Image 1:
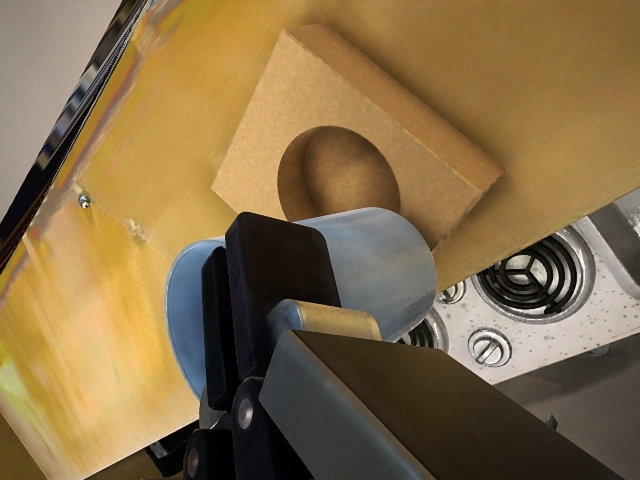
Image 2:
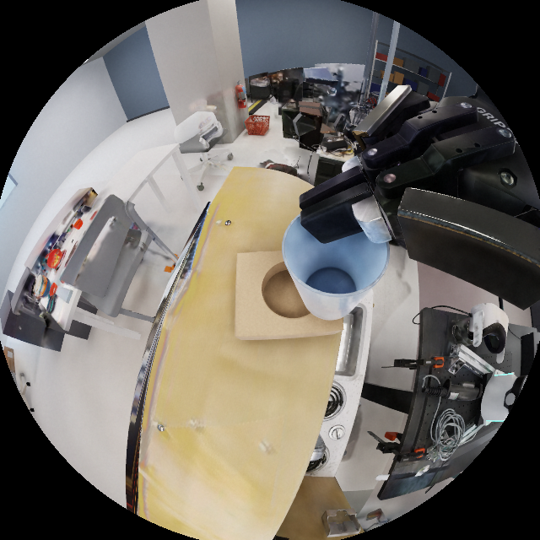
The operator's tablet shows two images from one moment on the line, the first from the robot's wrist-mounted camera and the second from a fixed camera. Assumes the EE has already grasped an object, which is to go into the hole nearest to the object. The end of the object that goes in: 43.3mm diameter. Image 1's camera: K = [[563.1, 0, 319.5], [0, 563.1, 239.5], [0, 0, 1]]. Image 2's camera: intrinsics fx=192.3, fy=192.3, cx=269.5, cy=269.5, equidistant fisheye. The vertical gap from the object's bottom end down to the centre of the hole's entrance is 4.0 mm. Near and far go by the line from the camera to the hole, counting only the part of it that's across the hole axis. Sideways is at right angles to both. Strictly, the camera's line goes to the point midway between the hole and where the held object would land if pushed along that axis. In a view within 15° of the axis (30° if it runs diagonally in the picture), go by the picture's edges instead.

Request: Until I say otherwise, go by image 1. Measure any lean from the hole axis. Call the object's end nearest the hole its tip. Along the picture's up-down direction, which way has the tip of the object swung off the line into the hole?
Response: Downward

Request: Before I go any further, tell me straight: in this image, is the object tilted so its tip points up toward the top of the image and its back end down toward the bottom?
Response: No
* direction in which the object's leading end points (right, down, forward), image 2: [0.24, 0.43, 0.87]
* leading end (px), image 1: [380, 270]
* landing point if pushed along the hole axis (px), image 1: [385, 265]
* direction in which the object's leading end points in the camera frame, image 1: [0.65, -0.21, 0.73]
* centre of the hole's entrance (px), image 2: [292, 287]
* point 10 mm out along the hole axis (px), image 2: [293, 282]

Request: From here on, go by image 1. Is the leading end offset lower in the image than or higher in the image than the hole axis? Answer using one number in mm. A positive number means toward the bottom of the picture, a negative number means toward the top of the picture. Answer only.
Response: 28.0

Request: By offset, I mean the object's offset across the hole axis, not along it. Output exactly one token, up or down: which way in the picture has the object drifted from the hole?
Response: down
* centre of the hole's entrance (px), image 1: [335, 196]
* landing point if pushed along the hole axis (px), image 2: [328, 294]

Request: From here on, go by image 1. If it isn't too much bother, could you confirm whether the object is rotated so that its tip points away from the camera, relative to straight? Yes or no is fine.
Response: No

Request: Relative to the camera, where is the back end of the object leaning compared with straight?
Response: Away from the camera
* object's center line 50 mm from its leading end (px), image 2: [334, 259]
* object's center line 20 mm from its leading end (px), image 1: [342, 287]
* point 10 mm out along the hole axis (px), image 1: [319, 205]
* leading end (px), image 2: [330, 292]

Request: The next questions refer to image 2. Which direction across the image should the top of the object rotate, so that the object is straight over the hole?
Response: Right

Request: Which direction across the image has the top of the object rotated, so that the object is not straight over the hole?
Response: Left

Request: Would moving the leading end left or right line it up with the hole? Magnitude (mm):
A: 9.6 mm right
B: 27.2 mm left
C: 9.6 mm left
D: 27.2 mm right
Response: B

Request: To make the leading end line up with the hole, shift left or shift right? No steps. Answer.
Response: left
